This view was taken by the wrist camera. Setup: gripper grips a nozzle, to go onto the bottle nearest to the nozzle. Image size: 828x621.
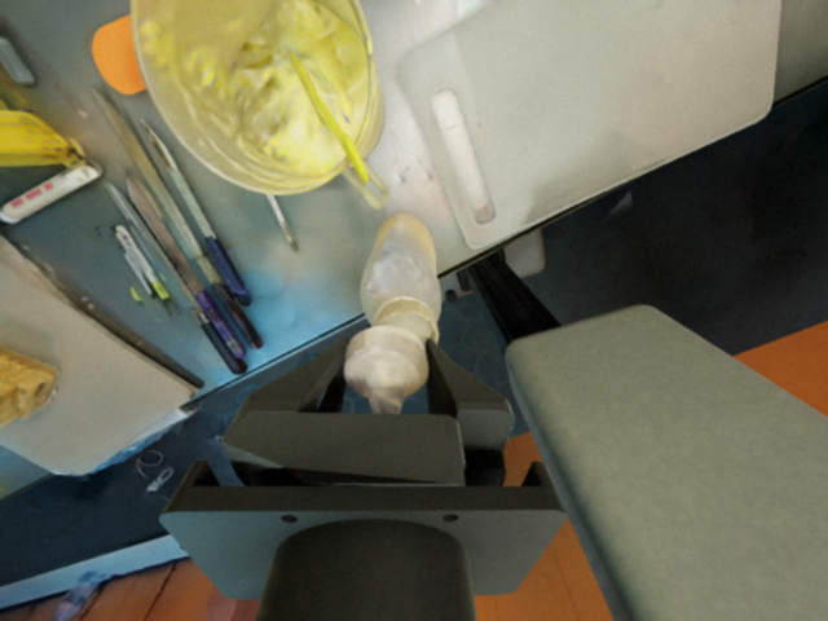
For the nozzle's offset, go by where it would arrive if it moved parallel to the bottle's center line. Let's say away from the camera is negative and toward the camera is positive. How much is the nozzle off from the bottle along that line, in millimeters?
-2.5 mm
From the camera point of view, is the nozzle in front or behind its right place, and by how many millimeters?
Behind, 2.5 mm
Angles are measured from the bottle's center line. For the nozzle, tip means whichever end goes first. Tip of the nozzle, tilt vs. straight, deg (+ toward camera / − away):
10°
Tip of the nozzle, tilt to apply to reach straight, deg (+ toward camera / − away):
-10°
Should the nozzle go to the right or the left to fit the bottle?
It should go to the right.
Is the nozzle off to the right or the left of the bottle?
It's off to the left.
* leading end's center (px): (386, 352)
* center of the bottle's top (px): (406, 339)
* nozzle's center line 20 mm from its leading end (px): (384, 381)
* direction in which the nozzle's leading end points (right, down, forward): [-0.01, -0.61, 0.79]
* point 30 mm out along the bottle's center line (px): (406, 371)
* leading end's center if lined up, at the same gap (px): (406, 349)
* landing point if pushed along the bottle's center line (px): (387, 341)
